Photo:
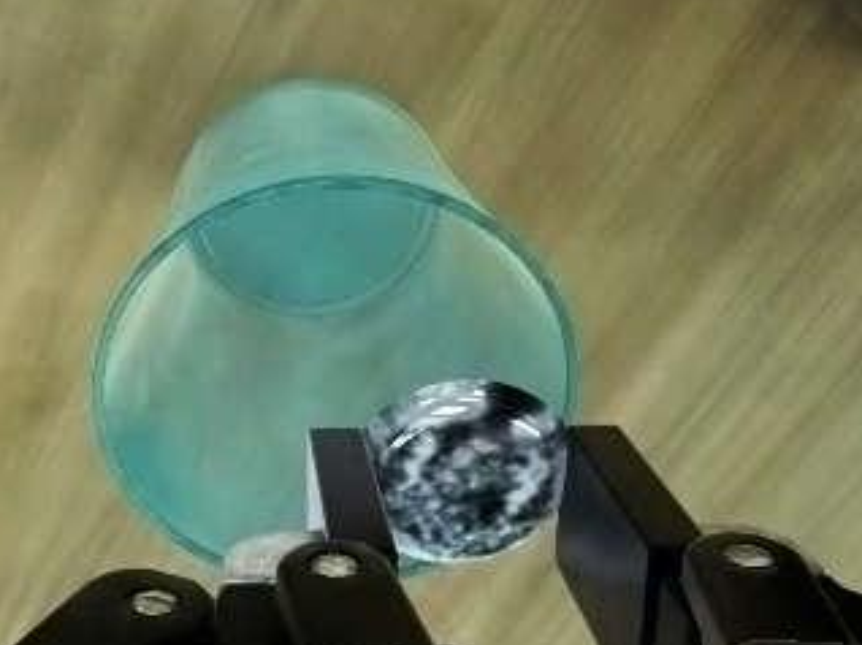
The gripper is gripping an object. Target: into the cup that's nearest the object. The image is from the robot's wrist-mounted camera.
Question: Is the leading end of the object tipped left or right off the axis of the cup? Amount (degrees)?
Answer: 0°

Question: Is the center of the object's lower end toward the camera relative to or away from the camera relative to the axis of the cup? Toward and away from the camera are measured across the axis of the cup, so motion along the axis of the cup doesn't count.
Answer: toward

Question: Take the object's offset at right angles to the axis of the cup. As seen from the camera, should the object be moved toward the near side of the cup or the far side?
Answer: far

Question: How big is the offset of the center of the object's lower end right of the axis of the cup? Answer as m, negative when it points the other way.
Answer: 0.0162
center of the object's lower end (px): [460, 474]
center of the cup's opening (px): [335, 403]
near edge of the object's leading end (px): [445, 382]
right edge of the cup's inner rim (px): [568, 361]
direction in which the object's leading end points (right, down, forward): [-0.01, -0.51, 0.86]
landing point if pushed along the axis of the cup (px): [430, 361]
